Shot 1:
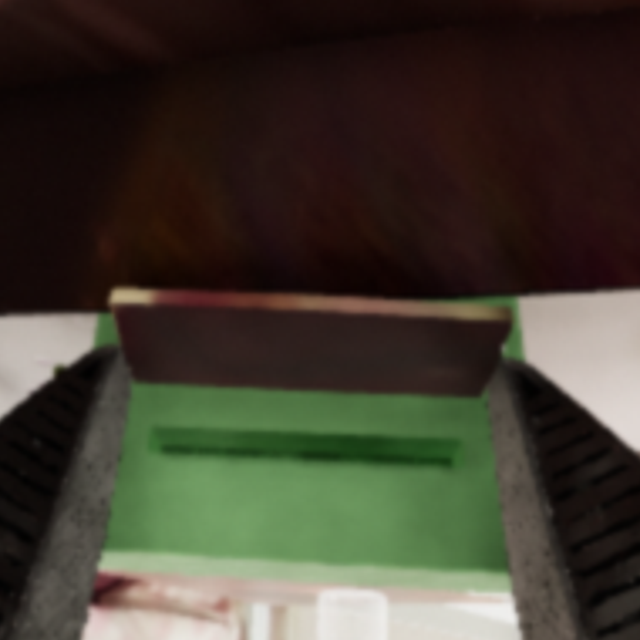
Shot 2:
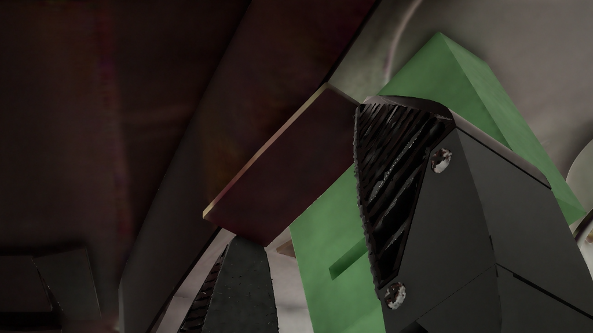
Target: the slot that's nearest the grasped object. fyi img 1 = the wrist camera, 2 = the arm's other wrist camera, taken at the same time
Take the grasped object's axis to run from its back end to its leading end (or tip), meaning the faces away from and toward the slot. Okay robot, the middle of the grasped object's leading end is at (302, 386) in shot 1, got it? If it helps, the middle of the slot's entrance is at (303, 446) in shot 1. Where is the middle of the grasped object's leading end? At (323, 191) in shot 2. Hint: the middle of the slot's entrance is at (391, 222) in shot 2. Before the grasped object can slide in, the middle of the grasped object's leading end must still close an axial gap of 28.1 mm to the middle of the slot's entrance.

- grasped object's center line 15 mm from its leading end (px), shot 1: (304, 336)
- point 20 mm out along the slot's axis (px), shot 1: (302, 414)
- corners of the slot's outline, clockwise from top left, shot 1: (150, 426), (463, 439), (465, 467), (147, 452)
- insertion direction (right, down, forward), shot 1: [0.08, 0.51, 0.86]
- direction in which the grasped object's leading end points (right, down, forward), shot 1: [0.05, 0.65, 0.76]
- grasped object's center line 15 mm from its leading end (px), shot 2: (283, 169)
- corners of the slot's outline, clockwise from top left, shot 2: (328, 268), (459, 154), (466, 167), (332, 281)
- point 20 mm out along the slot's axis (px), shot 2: (345, 205)
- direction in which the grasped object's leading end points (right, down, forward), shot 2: [0.79, 0.44, 0.43]
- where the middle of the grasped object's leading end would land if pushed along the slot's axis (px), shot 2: (389, 216)
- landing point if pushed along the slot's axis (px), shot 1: (303, 434)
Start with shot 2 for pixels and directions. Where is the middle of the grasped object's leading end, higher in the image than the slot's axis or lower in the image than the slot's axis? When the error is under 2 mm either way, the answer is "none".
none
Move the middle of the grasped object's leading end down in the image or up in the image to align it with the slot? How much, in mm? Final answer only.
1 mm down
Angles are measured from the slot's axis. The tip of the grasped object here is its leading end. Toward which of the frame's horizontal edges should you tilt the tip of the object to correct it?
Toward the top edge
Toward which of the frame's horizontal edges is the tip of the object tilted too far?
Toward the bottom edge
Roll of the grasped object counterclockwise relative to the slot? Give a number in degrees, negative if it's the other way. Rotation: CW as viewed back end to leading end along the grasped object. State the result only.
-1
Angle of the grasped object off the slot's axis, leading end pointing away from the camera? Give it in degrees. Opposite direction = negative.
-7
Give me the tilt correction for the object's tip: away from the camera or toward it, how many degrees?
Away from the camera, 7°
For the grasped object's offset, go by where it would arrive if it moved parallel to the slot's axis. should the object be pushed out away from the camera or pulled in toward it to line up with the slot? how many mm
pulled in toward the camera, 2 mm
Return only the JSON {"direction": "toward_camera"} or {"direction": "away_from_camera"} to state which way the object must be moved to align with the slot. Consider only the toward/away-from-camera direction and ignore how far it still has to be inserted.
{"direction": "toward_camera"}
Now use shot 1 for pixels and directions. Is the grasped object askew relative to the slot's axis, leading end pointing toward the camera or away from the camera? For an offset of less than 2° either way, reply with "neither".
toward
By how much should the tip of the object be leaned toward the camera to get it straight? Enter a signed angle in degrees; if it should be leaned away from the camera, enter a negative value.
-10°
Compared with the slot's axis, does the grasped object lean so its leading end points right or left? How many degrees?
1° left
